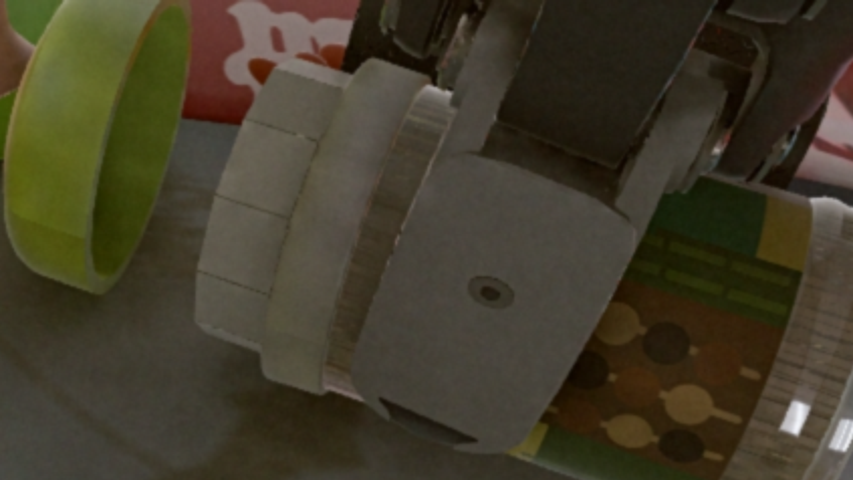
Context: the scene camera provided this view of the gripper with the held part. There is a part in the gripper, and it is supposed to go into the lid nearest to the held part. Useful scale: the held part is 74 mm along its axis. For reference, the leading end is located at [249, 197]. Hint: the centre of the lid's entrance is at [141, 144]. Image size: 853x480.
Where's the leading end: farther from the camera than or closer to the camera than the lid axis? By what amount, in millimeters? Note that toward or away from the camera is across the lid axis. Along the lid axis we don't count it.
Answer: 9.2 mm closer

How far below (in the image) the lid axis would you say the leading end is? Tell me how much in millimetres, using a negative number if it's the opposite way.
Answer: 2.8

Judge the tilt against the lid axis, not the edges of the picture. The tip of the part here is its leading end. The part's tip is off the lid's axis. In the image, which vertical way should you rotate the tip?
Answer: Down

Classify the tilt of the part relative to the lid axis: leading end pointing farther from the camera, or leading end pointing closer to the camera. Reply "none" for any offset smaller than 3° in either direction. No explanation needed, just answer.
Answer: farther

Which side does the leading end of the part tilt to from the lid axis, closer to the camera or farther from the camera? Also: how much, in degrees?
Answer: 4.6° farther

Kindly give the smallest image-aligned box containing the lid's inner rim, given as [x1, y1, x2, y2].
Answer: [91, 4, 186, 278]

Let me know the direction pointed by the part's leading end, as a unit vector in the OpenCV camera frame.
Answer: [-0.92, -0.33, 0.20]

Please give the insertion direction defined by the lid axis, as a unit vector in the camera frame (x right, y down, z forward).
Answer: [-0.95, -0.29, 0.13]

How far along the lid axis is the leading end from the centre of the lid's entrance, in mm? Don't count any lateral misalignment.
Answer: 17.8 mm

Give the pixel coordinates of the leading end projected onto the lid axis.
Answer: [264, 180]

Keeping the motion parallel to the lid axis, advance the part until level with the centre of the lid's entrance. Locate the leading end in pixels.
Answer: [121, 160]
